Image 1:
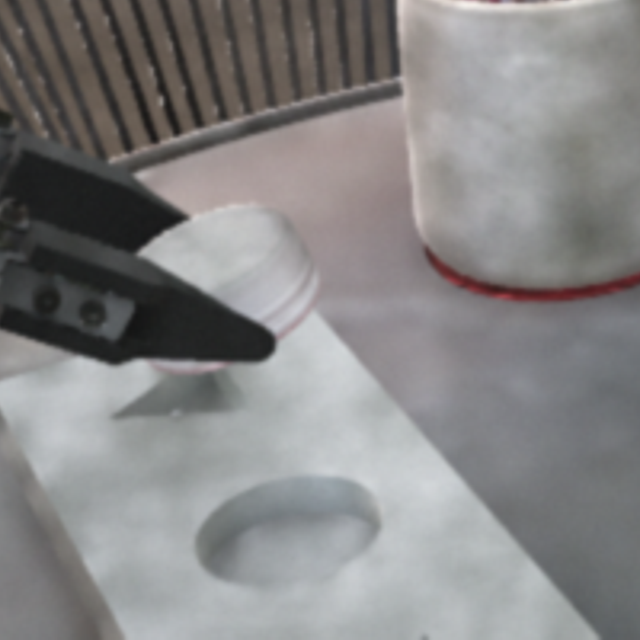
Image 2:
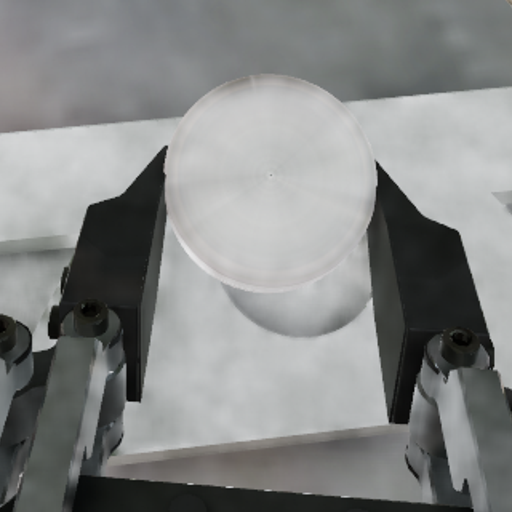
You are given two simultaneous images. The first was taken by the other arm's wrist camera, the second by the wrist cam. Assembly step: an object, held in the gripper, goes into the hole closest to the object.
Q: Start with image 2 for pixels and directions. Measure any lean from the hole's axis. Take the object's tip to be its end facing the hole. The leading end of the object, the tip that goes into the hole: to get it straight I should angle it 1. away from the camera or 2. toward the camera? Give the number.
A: 2
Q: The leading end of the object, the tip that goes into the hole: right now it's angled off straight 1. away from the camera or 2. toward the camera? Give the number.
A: 1
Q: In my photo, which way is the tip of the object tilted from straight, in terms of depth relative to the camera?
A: Away from the camera
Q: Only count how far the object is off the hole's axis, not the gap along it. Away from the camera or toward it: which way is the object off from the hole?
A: toward
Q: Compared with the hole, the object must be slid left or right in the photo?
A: Right
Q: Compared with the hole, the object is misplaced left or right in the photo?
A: Left
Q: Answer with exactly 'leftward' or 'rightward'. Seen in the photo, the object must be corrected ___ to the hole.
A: rightward
